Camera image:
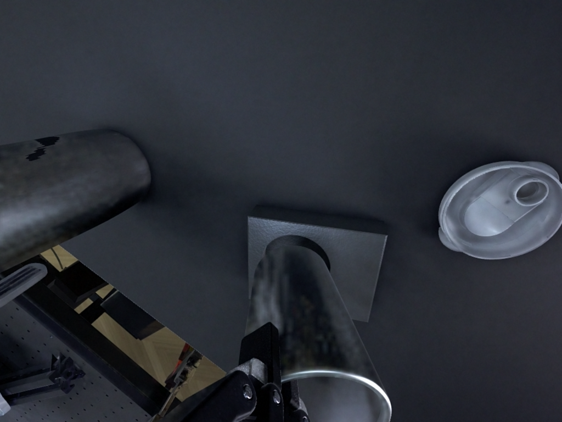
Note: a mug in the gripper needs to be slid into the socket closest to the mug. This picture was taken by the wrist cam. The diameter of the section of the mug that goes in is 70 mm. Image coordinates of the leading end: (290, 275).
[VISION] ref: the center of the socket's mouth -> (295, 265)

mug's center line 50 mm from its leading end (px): (296, 316)
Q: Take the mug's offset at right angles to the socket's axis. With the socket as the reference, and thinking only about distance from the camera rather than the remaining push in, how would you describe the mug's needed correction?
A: Further from the camera
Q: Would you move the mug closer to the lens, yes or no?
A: No
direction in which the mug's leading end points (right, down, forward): [-0.06, -0.42, 0.91]
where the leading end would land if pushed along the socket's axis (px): (295, 261)
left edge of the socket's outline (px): (262, 254)
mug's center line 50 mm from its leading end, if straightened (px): (278, 314)
